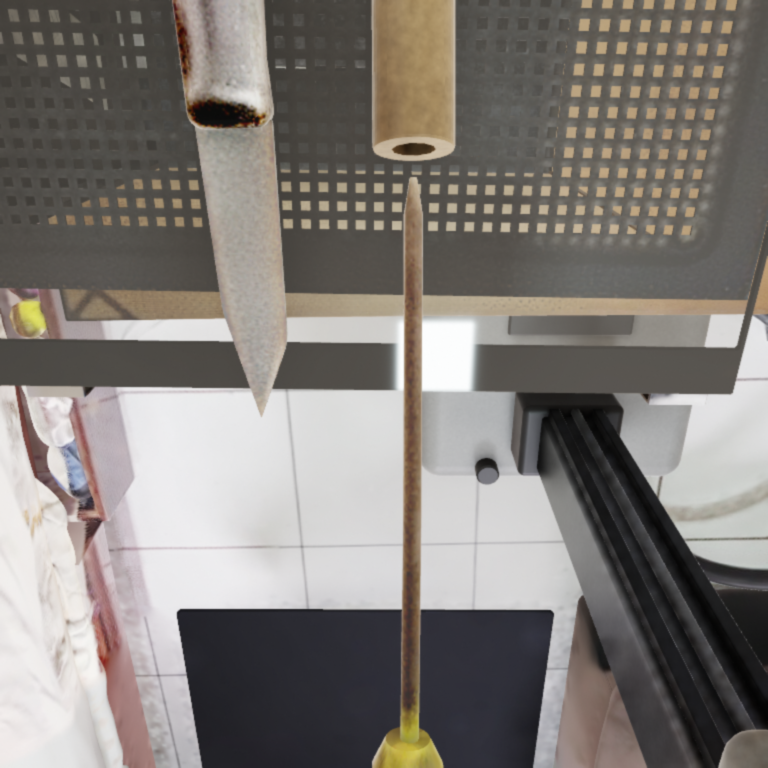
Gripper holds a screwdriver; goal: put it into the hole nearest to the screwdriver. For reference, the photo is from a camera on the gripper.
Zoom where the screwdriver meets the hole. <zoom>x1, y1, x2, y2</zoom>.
<zoom>340, 60, 570, 290</zoom>
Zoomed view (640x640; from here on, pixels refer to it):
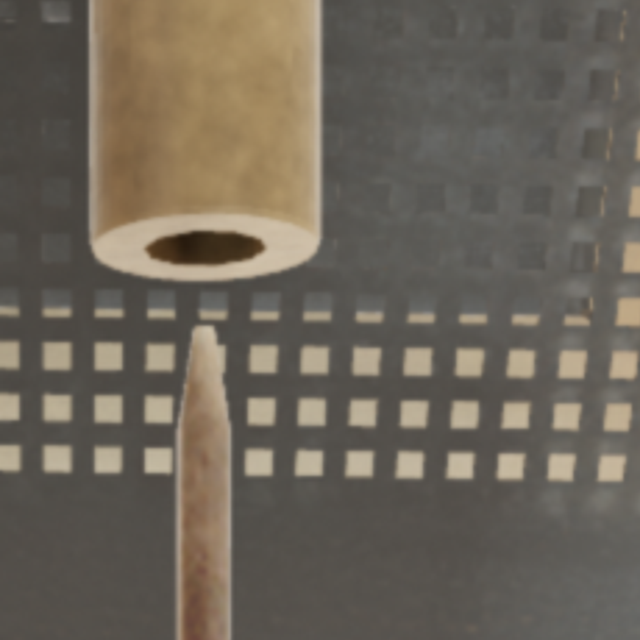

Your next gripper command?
Move the screwdriver 8 mm further from the camera. Then guide it straight in.

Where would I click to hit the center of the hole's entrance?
[205, 248]

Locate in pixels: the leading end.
[204, 328]

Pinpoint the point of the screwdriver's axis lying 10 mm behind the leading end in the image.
[203, 455]

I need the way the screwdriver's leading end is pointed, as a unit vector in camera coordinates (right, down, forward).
[0.01, -1.00, -0.04]

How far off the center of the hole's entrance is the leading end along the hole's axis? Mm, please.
9 mm

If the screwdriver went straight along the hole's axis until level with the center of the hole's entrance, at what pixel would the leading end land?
[203, 218]

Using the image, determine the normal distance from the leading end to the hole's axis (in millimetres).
8
